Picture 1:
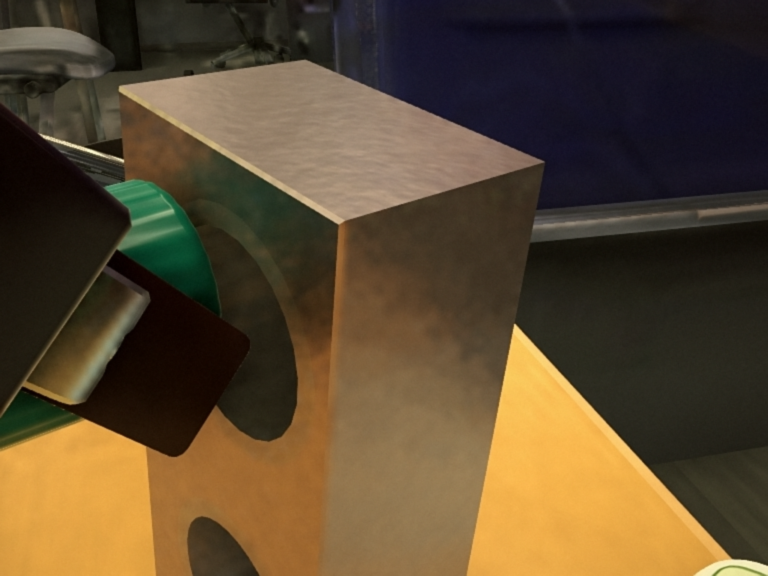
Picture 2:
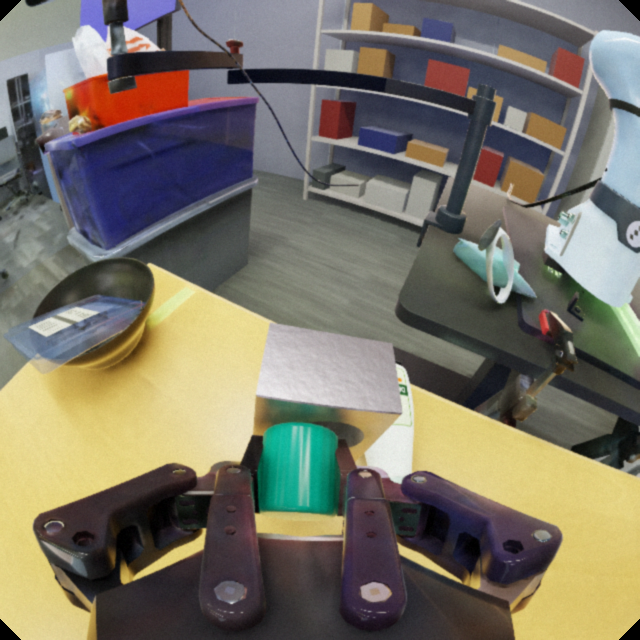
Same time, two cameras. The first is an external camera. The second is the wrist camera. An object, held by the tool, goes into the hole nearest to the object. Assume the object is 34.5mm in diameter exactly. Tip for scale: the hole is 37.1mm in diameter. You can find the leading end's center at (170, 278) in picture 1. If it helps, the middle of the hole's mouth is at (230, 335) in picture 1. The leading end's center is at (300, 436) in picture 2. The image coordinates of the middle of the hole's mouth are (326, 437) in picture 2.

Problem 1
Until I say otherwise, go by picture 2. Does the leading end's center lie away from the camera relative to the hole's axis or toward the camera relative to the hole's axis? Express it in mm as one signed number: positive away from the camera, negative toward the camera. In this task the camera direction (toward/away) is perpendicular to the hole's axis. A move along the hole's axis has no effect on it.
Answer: -7.7
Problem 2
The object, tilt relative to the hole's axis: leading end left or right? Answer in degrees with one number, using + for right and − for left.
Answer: -1
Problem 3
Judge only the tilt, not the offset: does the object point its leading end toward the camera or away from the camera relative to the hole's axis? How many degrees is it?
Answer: 0°
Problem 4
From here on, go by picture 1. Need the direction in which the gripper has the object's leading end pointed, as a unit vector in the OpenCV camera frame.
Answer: [0.74, -0.29, 0.61]
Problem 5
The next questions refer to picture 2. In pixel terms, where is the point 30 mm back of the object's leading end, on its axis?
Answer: (297, 498)
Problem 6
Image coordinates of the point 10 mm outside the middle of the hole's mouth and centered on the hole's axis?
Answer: (326, 456)
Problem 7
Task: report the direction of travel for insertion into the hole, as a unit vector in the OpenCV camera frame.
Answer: [0.03, -0.70, 0.71]
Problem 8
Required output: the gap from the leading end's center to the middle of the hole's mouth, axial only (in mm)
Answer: 3.3 mm
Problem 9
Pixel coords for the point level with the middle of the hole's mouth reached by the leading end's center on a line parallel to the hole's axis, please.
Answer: (301, 430)
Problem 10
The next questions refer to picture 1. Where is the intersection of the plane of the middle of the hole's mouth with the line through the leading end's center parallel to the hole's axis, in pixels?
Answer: (188, 273)
